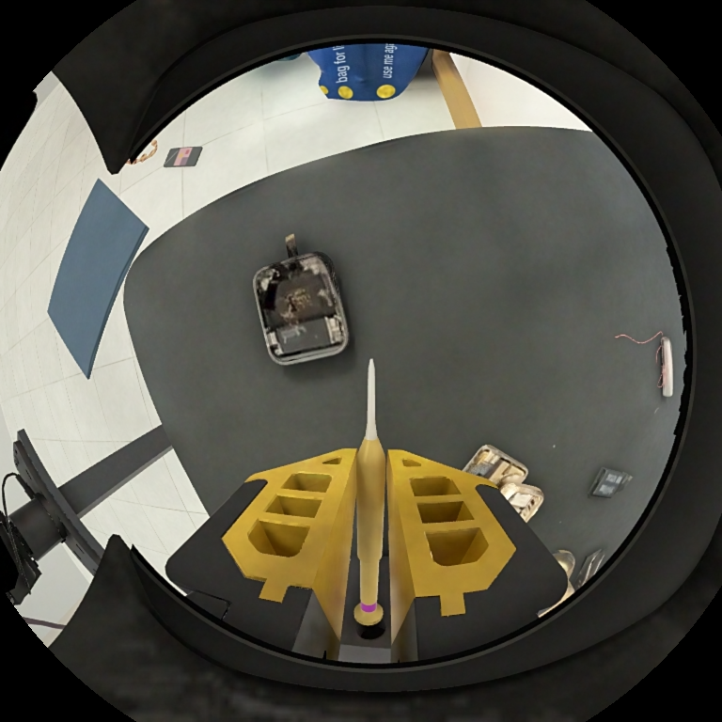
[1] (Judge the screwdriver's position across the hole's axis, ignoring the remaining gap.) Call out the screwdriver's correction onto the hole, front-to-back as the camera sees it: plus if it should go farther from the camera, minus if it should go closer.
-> -3.8 mm
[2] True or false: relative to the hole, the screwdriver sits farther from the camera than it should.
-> True
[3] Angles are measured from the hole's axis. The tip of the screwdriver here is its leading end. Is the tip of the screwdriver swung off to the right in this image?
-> No.
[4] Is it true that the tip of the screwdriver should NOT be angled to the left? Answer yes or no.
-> yes
